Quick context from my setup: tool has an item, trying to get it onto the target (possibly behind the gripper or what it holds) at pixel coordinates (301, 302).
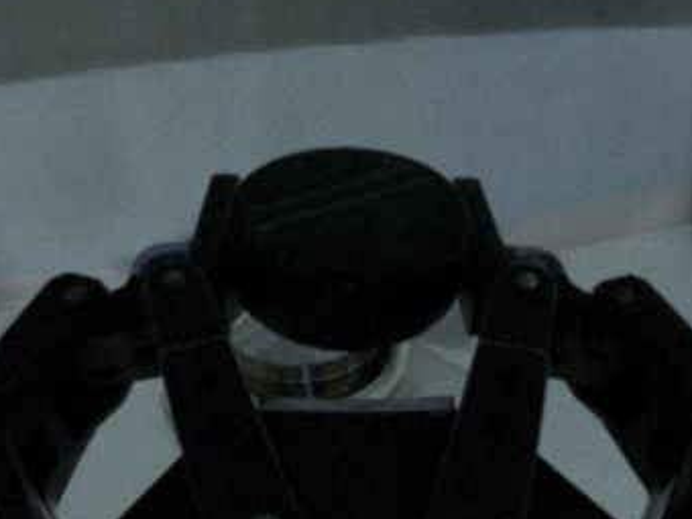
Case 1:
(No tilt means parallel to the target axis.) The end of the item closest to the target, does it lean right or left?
It leans left.

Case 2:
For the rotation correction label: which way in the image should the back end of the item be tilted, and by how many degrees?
Left, 4°

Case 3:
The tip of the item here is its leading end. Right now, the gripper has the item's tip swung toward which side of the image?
Left

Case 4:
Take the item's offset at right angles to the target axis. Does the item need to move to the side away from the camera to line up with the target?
Yes

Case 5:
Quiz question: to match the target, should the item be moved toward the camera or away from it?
Away from it

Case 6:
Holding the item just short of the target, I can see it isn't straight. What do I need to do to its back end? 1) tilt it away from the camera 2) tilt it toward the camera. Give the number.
1

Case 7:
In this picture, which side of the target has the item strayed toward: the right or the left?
It has strayed toward the right.
